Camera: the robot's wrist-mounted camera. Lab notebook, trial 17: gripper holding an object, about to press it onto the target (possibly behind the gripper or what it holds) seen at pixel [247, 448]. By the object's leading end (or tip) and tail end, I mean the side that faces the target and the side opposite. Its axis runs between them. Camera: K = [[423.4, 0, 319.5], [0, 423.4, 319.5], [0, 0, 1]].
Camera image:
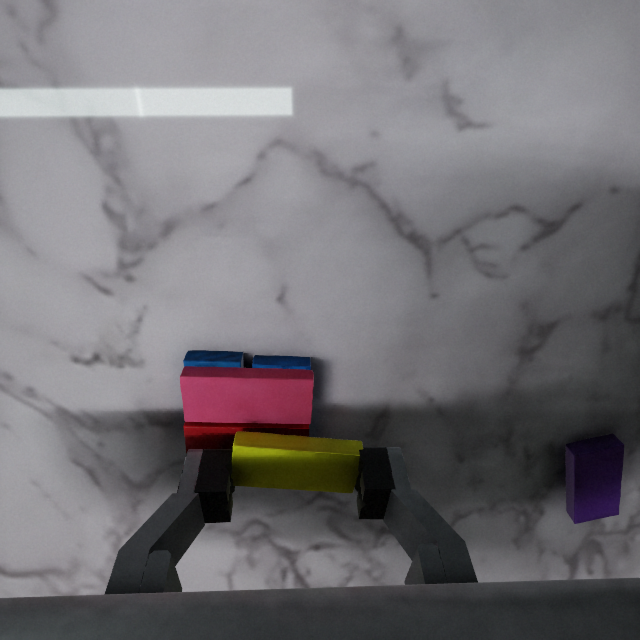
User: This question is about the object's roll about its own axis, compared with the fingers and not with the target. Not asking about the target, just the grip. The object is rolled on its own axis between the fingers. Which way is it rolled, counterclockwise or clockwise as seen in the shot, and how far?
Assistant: Clockwise, 7°

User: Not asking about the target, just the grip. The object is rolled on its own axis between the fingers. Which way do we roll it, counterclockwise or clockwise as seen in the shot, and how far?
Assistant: Counterclockwise, 7°

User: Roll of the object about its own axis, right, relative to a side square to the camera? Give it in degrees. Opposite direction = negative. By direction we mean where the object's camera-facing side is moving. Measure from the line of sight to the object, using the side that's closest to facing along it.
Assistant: 8

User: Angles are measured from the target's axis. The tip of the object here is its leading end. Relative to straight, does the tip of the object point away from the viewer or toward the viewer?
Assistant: toward

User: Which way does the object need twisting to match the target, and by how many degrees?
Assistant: Counterclockwise, 6°

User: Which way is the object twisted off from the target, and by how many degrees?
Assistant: Clockwise, 6°

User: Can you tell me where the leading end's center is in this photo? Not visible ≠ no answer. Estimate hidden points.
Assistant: (296, 455)

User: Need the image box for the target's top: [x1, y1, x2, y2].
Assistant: [182, 426, 310, 469]

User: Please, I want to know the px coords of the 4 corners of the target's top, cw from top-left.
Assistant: (182, 426), (310, 428), (307, 469), (187, 468)

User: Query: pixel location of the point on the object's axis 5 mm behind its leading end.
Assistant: (296, 466)

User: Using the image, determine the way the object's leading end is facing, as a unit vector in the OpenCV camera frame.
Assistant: [-0.06, -0.52, 0.85]

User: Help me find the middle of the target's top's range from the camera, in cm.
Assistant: 15.8 cm

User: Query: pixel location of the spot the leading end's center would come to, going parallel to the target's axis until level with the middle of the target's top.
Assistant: (296, 448)
